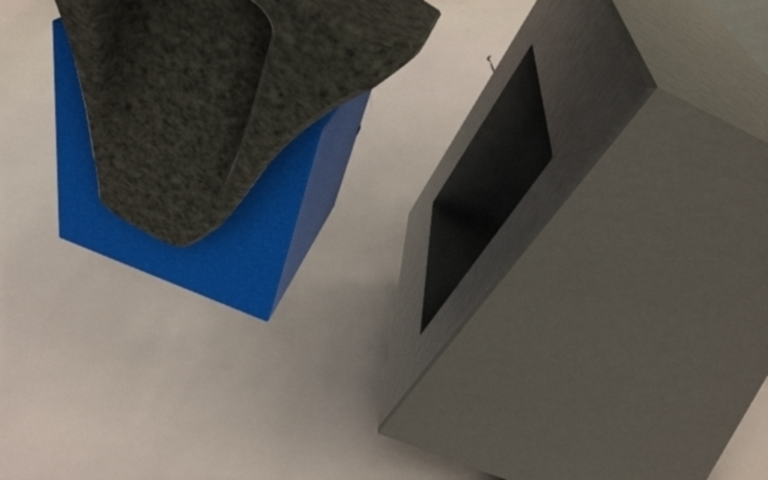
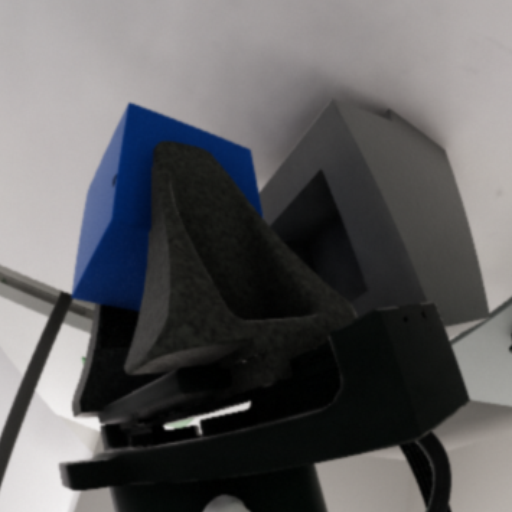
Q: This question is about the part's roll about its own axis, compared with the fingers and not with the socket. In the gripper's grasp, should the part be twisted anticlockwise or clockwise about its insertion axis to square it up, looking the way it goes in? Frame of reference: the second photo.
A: Clockwise
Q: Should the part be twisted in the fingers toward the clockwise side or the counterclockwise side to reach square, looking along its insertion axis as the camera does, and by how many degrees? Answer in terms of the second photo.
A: the clockwise side, 2 degrees
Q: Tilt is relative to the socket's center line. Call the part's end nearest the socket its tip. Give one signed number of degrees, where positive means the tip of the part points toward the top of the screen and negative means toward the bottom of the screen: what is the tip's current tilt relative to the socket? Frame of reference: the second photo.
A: -10
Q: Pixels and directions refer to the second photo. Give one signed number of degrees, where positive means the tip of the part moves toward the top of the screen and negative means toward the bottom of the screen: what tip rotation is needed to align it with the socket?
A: 10
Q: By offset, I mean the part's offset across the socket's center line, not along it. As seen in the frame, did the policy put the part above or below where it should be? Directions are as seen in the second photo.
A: Above
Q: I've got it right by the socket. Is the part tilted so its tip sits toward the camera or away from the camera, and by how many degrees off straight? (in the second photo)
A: Tip away from the camera, 3°
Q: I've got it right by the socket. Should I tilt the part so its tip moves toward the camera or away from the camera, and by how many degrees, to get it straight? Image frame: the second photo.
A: Tip toward the camera, 3°
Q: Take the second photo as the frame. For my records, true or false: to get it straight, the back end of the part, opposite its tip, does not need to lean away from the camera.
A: False
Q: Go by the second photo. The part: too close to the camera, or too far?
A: Too far
